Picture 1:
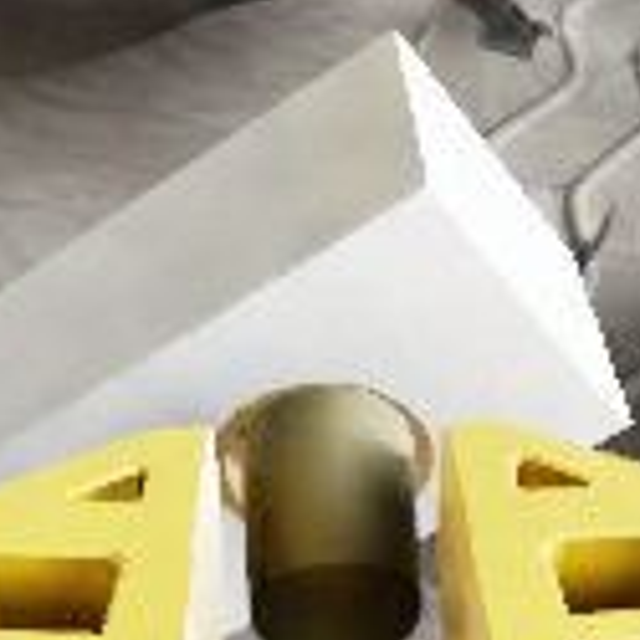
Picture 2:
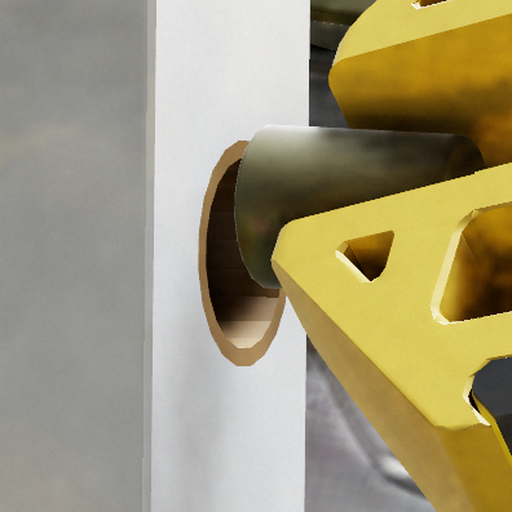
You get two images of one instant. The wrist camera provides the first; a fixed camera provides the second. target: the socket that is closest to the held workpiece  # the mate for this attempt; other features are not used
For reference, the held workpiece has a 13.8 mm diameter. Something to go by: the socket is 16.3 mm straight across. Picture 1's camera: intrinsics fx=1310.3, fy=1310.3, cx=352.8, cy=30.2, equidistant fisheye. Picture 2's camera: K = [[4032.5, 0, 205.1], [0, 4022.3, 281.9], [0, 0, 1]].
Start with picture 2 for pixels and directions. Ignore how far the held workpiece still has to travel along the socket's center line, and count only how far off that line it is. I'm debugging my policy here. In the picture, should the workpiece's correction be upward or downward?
Downward
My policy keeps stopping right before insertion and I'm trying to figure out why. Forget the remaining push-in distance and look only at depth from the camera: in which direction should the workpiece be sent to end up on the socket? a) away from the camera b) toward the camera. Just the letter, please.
a
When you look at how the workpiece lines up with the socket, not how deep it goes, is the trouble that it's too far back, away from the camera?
No
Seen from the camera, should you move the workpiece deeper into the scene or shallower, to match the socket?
Deeper
